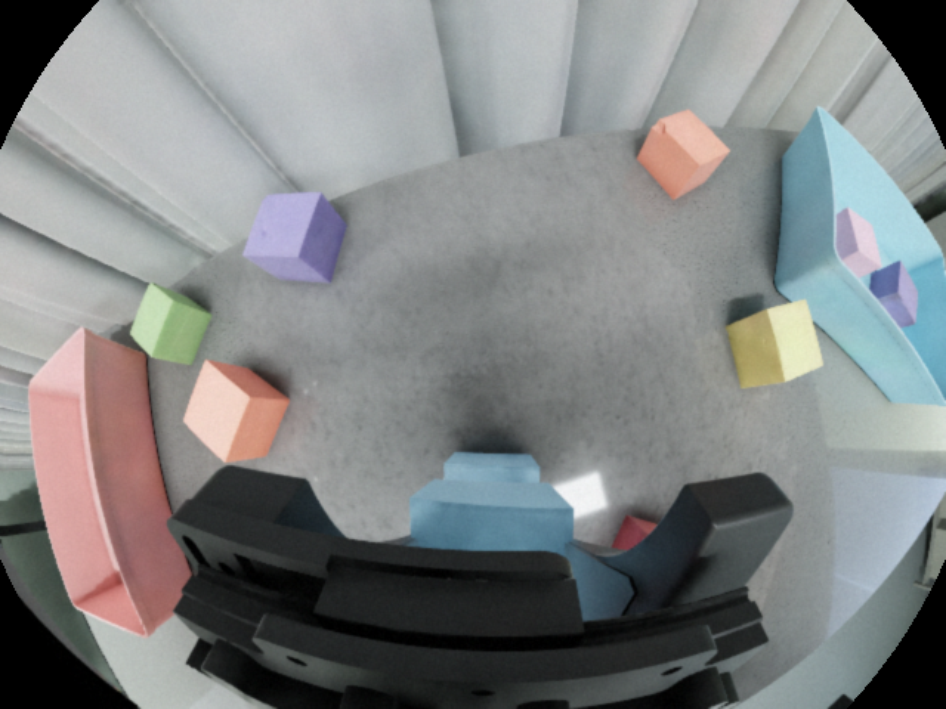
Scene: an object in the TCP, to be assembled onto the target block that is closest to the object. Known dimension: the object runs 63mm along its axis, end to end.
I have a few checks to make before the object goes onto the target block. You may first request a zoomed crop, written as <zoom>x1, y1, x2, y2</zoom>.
<zoom>400, 410, 580, 590</zoom>
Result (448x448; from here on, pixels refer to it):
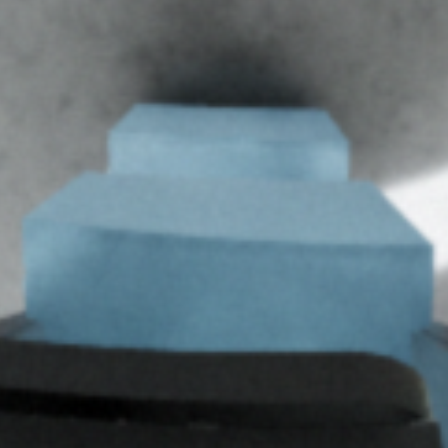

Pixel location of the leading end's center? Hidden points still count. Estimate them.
(223, 310)

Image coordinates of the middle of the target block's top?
(225, 260)

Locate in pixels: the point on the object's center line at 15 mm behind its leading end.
(222, 331)

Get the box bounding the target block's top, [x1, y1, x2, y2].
[104, 130, 350, 376]

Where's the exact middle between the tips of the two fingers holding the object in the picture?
(219, 322)

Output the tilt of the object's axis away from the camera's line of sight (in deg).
16

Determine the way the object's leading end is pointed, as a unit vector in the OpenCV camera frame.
[0.06, 0.22, 0.97]

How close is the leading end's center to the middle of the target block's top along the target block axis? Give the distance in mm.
Hard to tell at this size: roughly 21 to 45 mm. A closer look would help.

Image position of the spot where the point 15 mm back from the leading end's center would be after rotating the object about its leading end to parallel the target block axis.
(221, 336)

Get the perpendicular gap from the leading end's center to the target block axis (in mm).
0.9
